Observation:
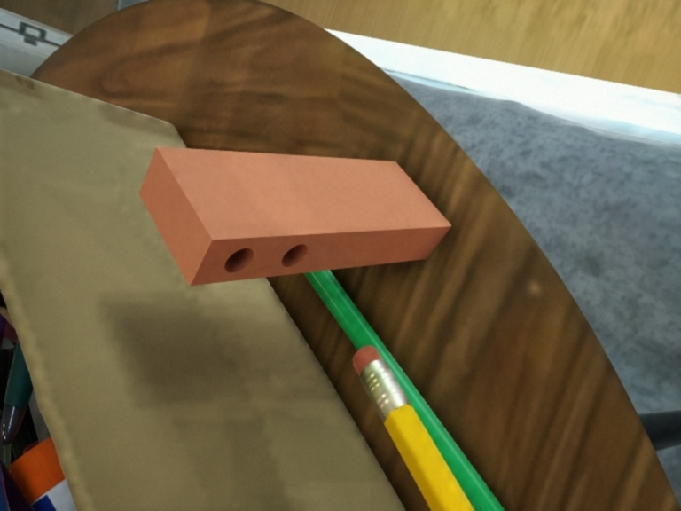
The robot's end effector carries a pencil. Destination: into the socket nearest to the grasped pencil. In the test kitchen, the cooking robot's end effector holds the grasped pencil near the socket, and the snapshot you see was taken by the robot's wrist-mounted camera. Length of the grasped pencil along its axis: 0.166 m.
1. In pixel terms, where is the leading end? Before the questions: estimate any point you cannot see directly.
(362, 353)
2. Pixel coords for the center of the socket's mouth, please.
(294, 255)
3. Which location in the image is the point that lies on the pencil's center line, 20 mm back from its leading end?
(401, 421)
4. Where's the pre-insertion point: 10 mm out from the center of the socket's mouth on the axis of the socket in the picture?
(313, 283)
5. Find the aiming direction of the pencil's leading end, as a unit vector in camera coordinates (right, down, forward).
[-0.39, -0.61, 0.68]
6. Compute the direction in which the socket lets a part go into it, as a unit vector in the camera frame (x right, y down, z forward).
[-0.52, -0.71, 0.47]
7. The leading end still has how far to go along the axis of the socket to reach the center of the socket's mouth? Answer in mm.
32.9 mm
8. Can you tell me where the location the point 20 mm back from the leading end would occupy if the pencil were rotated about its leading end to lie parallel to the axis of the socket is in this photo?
(411, 424)
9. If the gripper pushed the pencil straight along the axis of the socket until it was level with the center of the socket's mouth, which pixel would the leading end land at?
(295, 254)
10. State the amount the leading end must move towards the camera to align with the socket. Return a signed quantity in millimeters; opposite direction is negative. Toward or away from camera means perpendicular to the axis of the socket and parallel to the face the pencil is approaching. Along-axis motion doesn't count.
-0.1
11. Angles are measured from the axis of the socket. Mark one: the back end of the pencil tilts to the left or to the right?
left
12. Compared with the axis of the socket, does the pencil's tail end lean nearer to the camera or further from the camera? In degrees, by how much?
14.9 deg nearer
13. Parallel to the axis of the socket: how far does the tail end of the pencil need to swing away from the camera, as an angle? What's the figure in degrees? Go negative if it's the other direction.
14.9
